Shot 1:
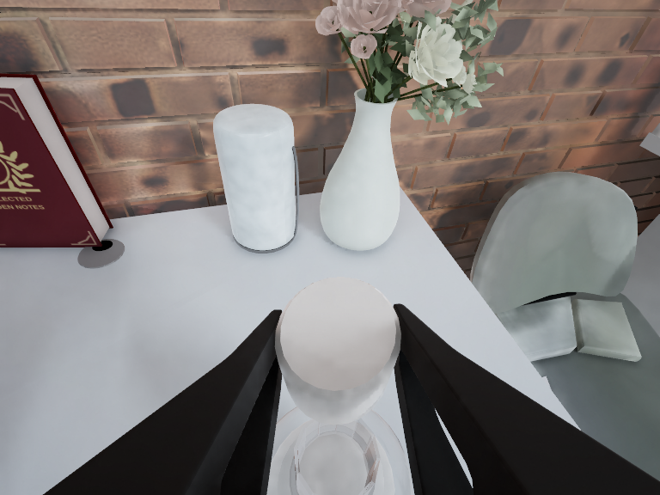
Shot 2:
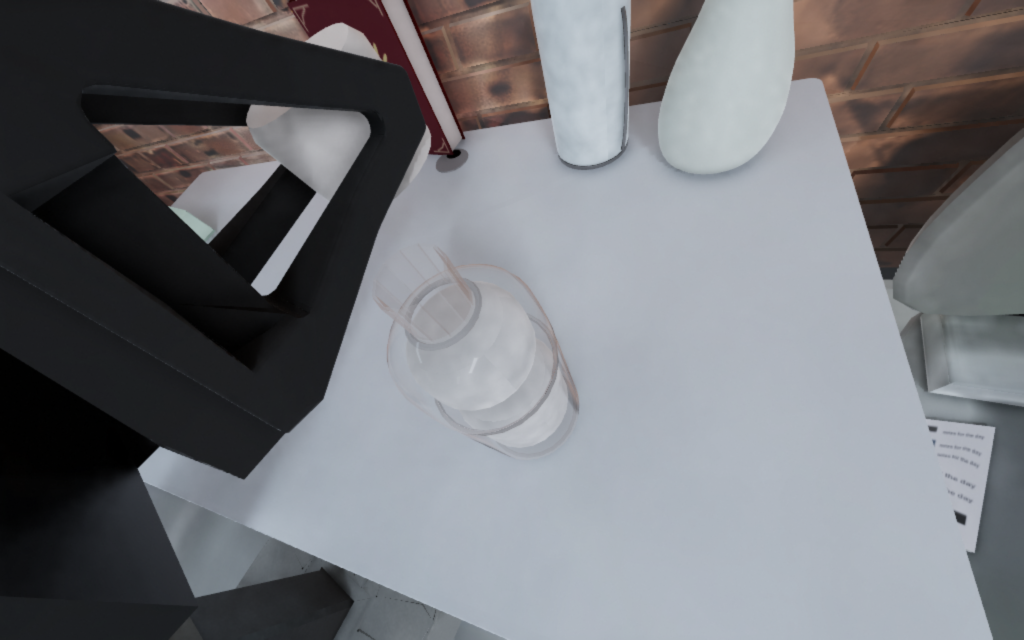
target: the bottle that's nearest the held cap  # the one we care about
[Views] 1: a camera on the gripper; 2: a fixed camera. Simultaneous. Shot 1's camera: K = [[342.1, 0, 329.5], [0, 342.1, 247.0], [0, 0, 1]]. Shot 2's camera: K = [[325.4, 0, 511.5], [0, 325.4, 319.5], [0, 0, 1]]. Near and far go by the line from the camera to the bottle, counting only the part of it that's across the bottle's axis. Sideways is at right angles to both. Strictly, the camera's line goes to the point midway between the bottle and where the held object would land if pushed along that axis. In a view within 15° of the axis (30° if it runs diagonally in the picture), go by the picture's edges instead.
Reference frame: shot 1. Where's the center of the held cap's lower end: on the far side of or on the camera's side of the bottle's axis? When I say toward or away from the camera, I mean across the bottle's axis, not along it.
Far side

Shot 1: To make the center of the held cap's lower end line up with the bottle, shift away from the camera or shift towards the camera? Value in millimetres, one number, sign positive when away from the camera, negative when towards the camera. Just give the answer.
-17.7

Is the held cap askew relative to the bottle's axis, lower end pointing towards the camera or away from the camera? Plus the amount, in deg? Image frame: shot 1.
9° away

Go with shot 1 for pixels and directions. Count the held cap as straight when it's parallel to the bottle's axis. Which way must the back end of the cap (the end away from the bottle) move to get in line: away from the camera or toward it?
Away from the camera

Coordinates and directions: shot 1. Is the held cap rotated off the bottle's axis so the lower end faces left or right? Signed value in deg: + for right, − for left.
2

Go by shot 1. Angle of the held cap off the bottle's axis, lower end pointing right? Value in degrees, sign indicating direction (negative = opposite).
2
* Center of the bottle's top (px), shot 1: (337, 453)
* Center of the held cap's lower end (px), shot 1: (337, 364)
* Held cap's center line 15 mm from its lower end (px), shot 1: (337, 348)
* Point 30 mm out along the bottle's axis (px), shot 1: (344, 424)
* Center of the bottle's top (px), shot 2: (409, 275)
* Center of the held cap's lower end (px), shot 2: (382, 167)
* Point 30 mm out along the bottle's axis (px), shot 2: (355, 217)
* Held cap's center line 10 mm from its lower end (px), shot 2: (356, 141)
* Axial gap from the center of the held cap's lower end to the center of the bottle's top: 32.8 mm
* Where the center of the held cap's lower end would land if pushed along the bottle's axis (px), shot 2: (432, 238)
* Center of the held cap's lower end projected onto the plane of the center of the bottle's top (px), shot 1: (331, 402)
